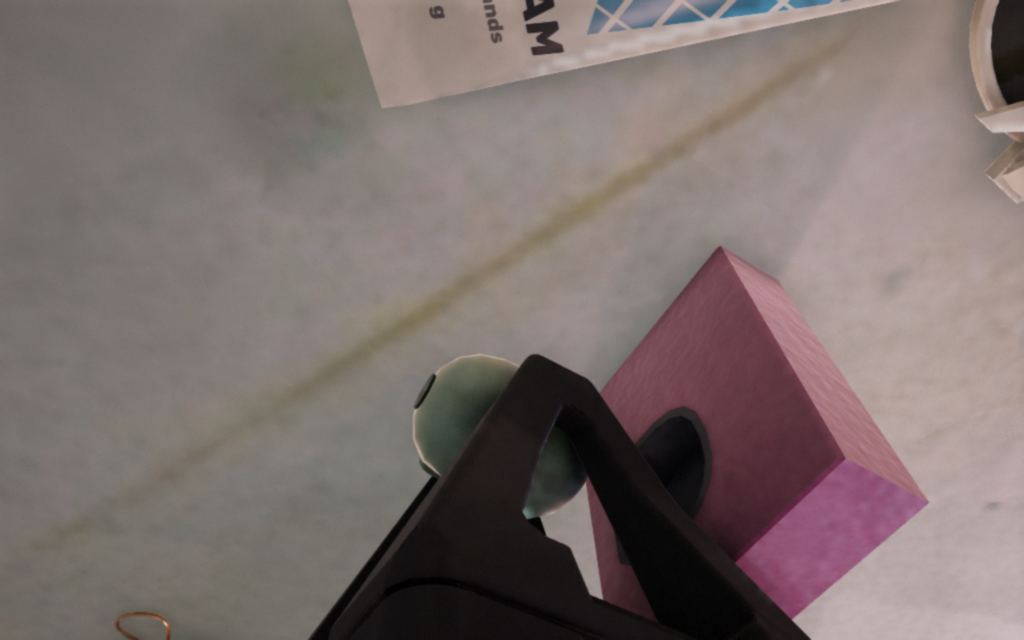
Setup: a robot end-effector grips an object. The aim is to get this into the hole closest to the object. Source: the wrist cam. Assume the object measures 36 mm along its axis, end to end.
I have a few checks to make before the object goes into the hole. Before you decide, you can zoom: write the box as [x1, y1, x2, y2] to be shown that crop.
[390, 190, 840, 640]
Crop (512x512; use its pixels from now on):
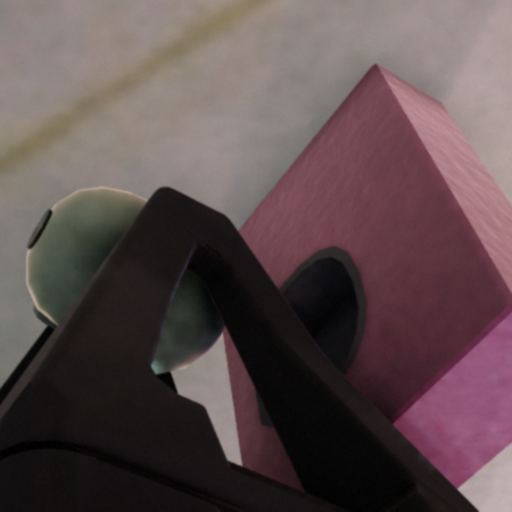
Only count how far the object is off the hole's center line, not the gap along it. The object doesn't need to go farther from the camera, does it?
No, it doesn't.
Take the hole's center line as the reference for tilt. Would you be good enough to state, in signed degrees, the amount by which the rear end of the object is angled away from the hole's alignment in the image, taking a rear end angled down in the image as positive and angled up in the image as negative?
-4.4°
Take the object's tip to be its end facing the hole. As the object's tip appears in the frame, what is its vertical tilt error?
Tip tilted down
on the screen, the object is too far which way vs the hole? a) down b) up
a
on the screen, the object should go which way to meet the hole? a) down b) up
b
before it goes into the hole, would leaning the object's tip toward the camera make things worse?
yes
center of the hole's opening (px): (303, 335)
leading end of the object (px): (216, 329)
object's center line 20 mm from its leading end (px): (119, 274)
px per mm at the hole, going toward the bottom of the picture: 5.8
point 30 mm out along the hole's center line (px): (156, 265)
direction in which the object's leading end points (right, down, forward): [0.85, 0.51, 0.16]
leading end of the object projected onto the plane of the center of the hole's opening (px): (274, 355)
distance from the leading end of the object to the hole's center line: 8.2 mm
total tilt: 7.6°
